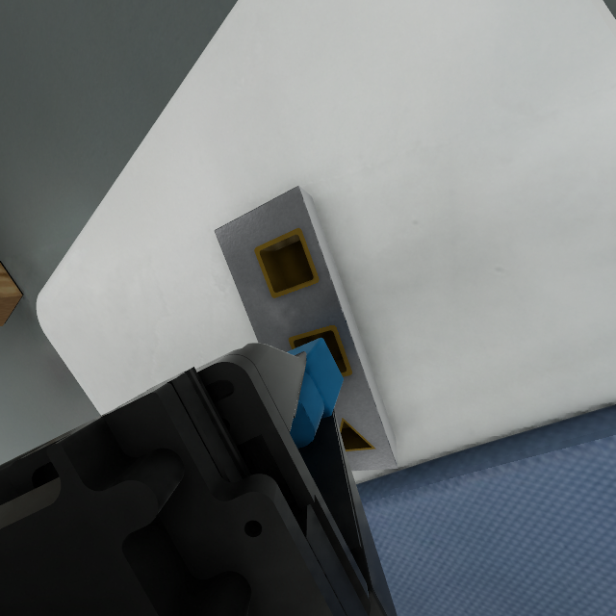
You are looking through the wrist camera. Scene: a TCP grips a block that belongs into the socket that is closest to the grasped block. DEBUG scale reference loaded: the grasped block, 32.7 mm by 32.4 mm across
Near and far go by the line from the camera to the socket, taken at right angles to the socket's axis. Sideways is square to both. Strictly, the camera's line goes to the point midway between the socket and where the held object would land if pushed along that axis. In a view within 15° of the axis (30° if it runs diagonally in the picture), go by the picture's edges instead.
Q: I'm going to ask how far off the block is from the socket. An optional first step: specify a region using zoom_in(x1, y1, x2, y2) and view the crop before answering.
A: zoom_in(270, 310, 380, 420)
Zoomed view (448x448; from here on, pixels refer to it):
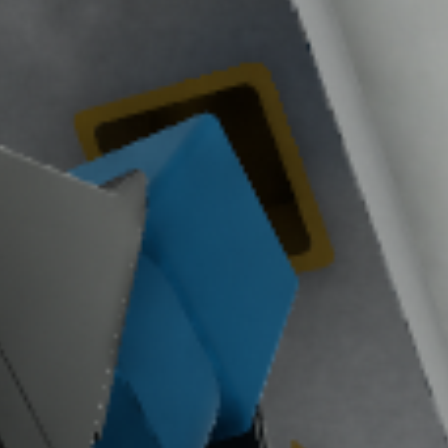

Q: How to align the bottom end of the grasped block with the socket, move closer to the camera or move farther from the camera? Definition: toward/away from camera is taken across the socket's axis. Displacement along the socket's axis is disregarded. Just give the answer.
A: Farther

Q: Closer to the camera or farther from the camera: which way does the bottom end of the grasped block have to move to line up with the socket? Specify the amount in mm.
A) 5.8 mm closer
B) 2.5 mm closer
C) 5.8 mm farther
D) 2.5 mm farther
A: D

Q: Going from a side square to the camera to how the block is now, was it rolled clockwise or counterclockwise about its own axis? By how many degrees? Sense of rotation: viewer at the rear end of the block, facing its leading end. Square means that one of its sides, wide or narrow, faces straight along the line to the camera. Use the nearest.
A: 32° clockwise

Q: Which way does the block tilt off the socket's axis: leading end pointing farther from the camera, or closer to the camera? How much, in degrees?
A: 1° farther

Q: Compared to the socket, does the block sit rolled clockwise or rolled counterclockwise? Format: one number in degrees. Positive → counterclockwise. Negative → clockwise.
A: 7

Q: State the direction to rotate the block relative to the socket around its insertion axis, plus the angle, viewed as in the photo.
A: clockwise, 7°

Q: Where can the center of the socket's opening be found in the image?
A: (200, 187)

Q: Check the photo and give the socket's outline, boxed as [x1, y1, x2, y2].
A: [90, 80, 314, 285]

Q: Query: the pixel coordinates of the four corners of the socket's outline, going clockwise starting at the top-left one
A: (90, 126), (253, 80), (314, 251), (151, 285)

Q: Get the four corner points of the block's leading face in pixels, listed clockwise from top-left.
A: (48, 178), (213, 108), (304, 289), (134, 346)

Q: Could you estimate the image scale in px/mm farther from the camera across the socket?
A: 4.7

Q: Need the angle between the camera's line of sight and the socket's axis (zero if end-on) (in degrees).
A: 27

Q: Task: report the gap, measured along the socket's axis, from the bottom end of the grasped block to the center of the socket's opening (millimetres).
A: 23.5

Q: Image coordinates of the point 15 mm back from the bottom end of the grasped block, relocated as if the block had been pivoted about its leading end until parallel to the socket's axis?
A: (145, 275)

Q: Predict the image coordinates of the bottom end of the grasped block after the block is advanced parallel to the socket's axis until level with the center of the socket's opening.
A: (206, 177)

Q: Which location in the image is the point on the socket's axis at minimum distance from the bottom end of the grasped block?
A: (165, 243)
